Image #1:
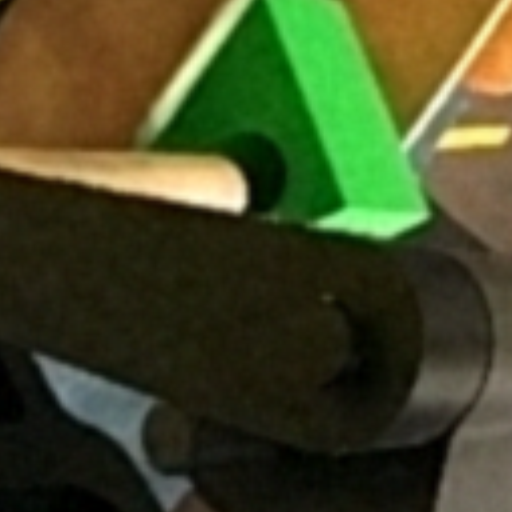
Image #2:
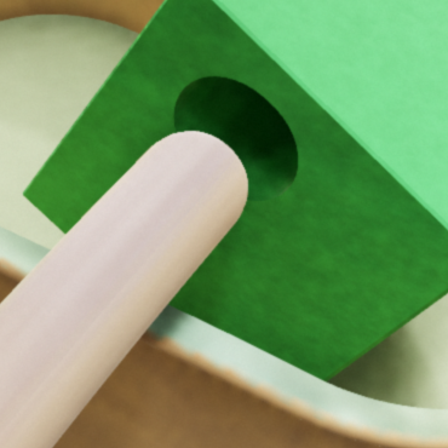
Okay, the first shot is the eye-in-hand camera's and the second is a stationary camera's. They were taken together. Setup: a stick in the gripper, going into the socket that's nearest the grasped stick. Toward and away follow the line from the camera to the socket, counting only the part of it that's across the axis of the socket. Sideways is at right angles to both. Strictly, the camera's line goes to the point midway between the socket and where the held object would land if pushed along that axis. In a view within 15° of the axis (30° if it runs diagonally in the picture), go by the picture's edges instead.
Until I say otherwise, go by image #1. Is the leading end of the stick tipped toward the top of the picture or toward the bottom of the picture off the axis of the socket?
Up
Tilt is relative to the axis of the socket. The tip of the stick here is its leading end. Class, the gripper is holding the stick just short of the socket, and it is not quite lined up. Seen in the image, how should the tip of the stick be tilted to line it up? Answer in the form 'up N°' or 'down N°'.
down 5°
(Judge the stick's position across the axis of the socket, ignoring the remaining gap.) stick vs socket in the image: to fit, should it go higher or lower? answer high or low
high
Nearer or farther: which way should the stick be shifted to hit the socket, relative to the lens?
Farther
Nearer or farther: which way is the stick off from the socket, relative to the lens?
Nearer
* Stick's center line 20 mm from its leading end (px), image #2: (141, 248)
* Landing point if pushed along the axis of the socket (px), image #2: (249, 124)
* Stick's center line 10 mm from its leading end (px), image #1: (196, 193)
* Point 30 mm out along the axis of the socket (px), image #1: (167, 166)
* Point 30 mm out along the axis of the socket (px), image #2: (123, 257)
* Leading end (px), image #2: (209, 166)
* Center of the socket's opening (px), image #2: (235, 140)
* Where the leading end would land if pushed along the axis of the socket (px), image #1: (250, 195)
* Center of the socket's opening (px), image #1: (243, 177)
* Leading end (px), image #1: (222, 192)
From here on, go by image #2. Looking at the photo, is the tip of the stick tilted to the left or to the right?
To the left.
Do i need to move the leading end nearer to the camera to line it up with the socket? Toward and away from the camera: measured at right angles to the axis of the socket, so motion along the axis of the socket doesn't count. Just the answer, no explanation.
No
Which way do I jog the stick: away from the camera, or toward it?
away
